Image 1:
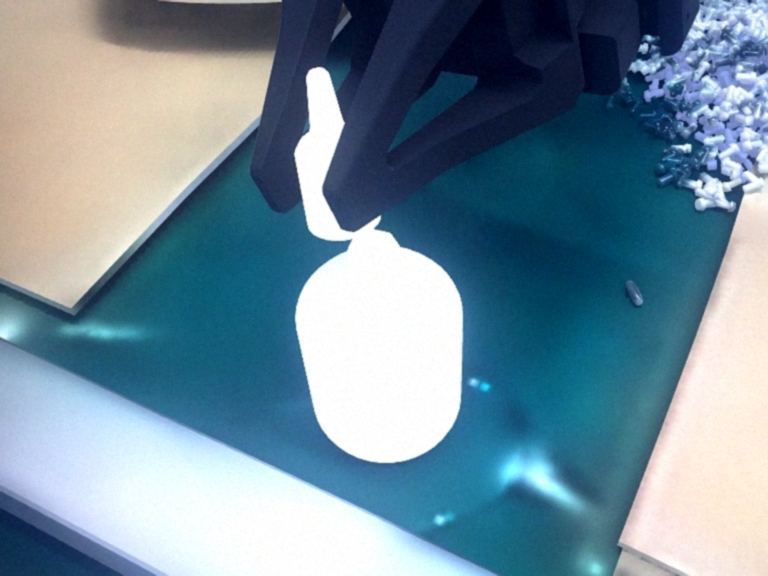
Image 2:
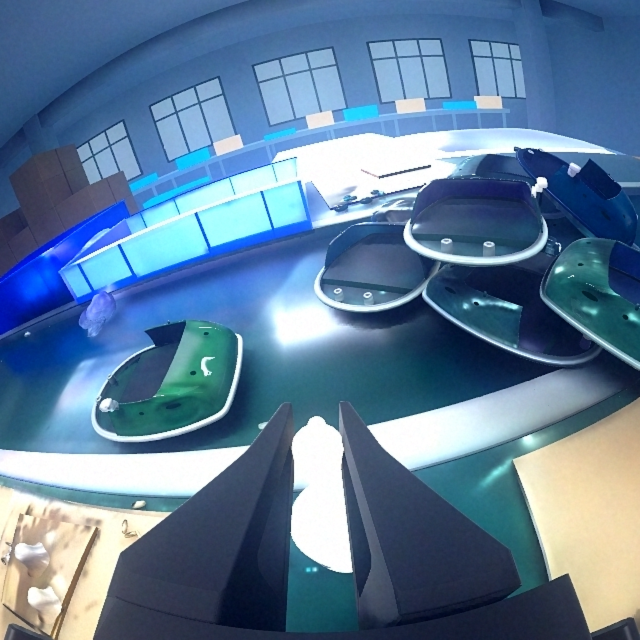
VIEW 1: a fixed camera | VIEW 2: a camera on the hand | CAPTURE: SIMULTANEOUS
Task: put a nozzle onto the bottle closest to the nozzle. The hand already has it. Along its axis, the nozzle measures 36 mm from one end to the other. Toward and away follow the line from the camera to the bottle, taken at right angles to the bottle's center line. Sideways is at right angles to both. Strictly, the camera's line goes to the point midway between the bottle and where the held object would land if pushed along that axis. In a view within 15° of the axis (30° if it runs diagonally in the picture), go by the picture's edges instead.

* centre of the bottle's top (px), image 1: (373,248)
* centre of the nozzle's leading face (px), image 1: (344,218)
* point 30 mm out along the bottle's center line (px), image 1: (366,161)
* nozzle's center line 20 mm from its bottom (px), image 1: (331,142)
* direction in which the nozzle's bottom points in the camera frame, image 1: [0.12, 0.78, 0.62]
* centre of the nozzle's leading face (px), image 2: (318,462)
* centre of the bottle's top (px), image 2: (324,500)
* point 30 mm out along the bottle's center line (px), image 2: (304,469)
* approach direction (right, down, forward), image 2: [0.22, 0.78, 0.59]
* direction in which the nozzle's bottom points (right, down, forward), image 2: [0.03, 0.69, 0.72]
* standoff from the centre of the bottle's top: 0.0183 m
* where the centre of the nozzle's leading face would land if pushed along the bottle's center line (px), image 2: (328,481)
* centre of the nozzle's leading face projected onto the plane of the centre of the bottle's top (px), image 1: (350,268)
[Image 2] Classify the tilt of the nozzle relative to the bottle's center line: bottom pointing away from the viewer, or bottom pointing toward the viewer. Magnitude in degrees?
away, 13°
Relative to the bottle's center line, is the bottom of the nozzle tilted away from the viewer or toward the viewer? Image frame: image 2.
away
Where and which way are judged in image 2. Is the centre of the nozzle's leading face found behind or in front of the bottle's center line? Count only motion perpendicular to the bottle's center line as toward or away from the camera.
behind
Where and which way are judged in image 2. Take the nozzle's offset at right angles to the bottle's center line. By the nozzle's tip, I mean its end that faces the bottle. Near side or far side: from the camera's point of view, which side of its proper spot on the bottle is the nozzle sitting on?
Far side
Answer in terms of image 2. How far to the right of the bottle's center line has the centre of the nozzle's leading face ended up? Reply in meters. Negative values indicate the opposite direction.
0.0053
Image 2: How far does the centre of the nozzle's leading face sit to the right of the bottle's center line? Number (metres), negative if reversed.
0.0053
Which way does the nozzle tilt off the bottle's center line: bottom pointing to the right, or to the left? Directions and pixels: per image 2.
left
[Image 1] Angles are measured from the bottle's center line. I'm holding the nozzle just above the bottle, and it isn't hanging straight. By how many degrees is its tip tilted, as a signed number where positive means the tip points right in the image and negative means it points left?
3°
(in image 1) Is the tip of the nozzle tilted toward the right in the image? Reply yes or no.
yes
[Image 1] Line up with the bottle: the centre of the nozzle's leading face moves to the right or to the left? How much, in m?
right, 0.0063 m
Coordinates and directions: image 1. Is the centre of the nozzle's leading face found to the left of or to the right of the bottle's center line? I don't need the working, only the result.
left
